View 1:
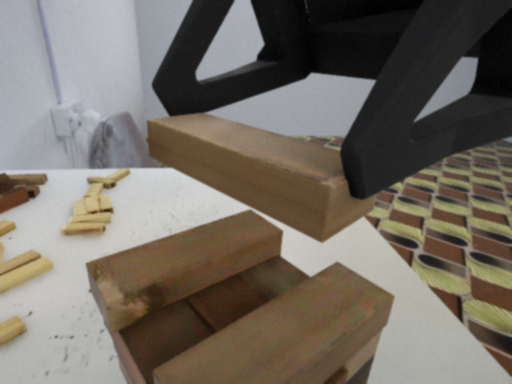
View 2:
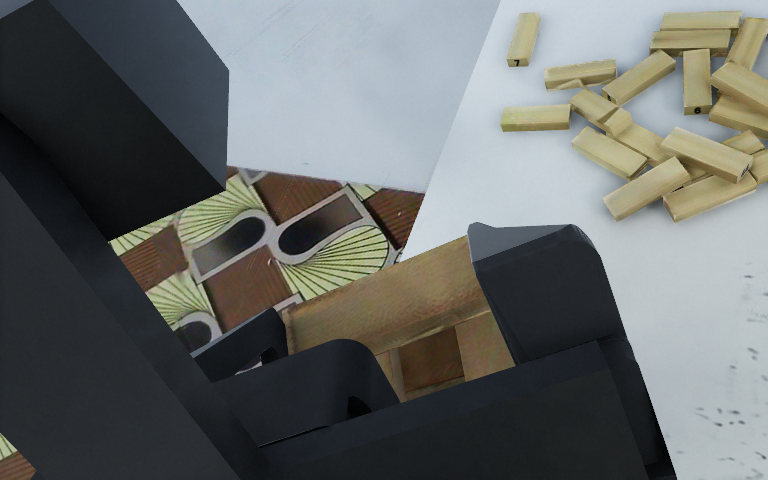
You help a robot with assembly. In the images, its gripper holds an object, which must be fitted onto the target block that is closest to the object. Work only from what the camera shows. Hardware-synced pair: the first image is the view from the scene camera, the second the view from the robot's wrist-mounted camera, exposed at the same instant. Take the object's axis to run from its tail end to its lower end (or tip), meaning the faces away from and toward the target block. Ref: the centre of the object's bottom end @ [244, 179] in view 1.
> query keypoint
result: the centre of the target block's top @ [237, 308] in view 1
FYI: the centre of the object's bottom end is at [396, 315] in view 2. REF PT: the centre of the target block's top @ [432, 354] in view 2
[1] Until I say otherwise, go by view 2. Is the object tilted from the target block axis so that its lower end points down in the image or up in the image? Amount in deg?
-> 0 degrees
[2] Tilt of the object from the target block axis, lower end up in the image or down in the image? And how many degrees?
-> 0 degrees
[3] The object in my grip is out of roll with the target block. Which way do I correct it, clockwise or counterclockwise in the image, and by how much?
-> Clockwise, by 5°.
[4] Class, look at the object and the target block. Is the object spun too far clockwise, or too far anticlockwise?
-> anticlockwise
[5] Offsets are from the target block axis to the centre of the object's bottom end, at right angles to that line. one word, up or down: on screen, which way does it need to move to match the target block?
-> up
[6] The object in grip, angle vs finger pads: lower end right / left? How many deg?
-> 0 degrees
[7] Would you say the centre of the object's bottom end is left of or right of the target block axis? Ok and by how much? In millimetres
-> right, 2 mm
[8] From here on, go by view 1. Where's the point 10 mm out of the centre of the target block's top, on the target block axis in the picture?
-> [237, 284]
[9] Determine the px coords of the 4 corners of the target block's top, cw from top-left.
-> [187, 299], [239, 274], [289, 316], [234, 353]
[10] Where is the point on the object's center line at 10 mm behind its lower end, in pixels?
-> [245, 146]
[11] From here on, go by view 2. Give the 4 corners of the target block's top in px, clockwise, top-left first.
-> [396, 337], [459, 319], [472, 373], [404, 391]
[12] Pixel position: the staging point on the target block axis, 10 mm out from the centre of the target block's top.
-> [424, 346]
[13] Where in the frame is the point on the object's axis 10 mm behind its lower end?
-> [384, 303]
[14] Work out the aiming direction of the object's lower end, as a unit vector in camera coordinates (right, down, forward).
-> [0.37, 0.47, 0.80]
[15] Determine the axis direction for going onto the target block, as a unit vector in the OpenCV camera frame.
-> [0.37, 0.47, 0.80]
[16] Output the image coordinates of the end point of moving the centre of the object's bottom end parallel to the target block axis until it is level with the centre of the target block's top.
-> [437, 359]
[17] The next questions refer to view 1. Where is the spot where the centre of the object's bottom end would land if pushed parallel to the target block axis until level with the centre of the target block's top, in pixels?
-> [240, 302]
